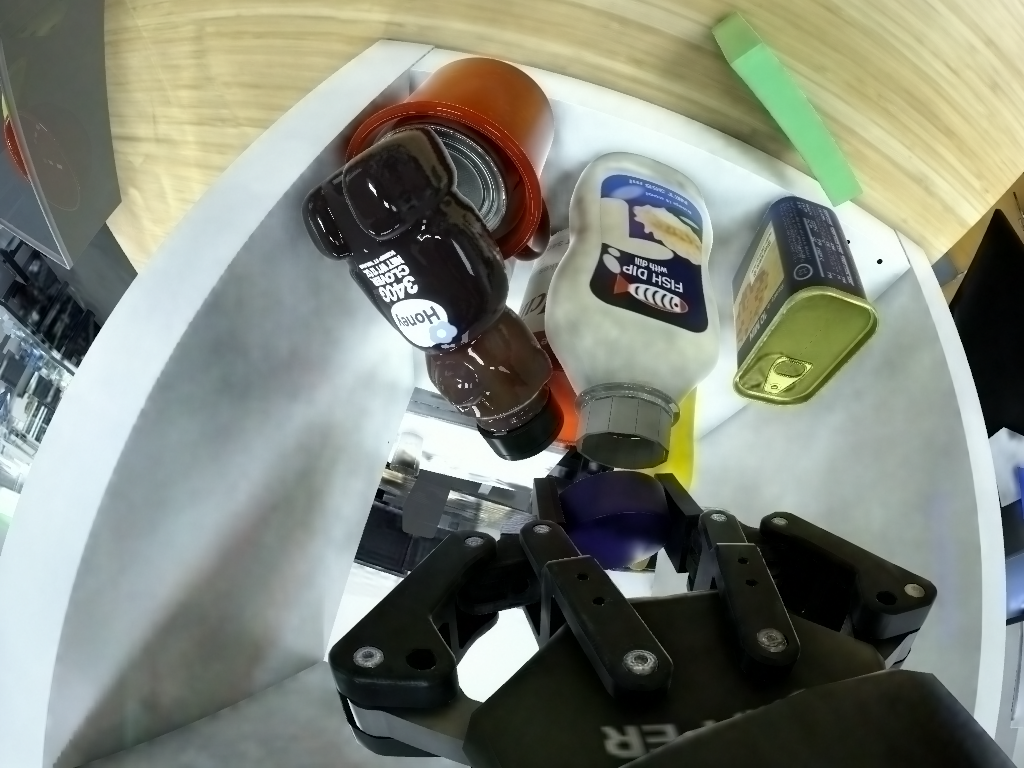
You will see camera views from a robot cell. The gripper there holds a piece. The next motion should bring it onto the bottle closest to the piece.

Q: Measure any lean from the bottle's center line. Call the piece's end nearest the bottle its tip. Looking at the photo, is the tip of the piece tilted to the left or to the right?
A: To the left.
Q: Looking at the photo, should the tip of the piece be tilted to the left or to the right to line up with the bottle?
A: To the right.
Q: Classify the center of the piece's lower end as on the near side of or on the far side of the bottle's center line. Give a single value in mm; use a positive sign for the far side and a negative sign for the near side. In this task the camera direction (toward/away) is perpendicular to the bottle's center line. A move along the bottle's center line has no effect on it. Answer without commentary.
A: +2.9
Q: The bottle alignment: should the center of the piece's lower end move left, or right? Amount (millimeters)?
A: 1.9 mm right
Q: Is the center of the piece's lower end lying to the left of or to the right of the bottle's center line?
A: Left
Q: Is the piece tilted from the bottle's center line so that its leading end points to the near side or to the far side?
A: Far side
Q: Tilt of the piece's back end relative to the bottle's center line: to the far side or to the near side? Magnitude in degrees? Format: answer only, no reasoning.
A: 19° to the near side
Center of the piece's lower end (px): [608, 504]
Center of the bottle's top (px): [621, 451]
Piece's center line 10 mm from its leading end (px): [611, 528]
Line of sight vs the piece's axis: 57°
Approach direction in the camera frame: [0.23, -0.85, 0.48]
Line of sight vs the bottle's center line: 67°
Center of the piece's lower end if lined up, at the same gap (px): [613, 503]
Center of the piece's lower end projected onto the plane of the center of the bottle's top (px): [616, 454]
